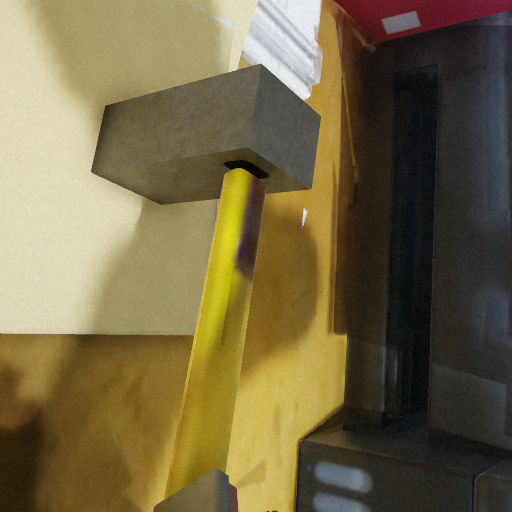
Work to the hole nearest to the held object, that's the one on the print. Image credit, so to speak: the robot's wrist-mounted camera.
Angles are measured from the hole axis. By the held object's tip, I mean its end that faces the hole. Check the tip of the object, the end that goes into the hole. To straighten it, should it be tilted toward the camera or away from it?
Toward the camera
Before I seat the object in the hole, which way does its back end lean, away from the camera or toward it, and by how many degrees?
Toward the camera, by 15.1 degrees.
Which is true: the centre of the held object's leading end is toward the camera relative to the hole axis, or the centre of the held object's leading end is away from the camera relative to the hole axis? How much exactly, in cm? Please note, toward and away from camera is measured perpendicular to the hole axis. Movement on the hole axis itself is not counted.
0.24 cm toward
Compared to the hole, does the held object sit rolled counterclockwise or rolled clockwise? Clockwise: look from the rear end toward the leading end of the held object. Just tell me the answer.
counterclockwise
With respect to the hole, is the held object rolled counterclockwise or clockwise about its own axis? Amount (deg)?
10.9 degrees counterclockwise
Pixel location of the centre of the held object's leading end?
(246, 176)
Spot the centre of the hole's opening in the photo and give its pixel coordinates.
(246, 170)
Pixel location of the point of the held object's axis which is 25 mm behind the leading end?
(235, 243)
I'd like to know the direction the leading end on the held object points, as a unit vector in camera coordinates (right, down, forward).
[0.13, -0.88, 0.47]
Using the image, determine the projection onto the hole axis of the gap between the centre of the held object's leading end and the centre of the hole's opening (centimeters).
0.31
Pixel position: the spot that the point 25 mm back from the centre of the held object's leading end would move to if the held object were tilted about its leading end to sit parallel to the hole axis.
(234, 250)
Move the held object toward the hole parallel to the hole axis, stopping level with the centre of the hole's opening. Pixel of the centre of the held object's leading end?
(247, 167)
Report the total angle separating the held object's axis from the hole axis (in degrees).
15.1
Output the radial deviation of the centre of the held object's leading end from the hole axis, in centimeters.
0.24
